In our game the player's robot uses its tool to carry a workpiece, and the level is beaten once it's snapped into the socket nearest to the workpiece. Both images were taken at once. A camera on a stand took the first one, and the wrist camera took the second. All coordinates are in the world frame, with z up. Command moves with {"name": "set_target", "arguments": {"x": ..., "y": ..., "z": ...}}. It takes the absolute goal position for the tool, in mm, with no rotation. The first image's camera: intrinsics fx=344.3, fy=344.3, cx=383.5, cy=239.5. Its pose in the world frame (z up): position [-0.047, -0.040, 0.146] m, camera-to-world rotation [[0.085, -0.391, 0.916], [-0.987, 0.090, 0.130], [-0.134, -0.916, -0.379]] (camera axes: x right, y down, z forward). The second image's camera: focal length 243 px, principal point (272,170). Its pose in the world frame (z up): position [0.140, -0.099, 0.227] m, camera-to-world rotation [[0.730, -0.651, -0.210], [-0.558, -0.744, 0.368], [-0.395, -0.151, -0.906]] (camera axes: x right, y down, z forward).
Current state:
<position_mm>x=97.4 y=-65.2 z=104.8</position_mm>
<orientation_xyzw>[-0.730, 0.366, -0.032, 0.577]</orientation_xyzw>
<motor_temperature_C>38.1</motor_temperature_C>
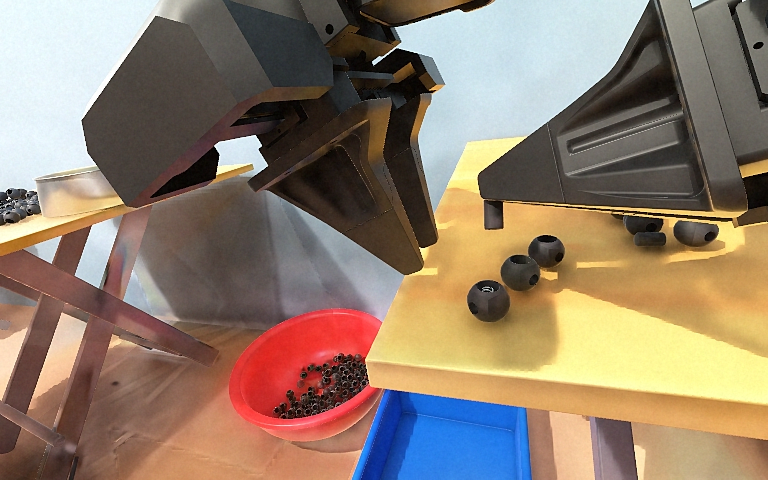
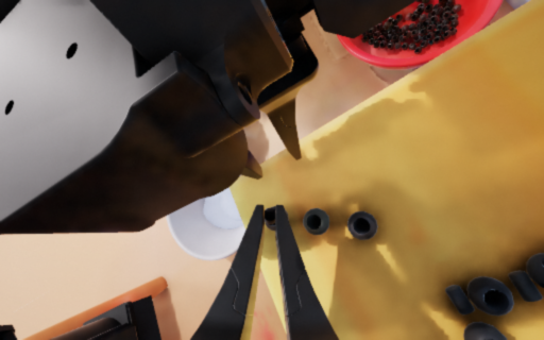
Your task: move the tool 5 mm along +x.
{"name": "set_target", "arguments": {"x": 102.4, "y": -65.2, "z": 104.8}}
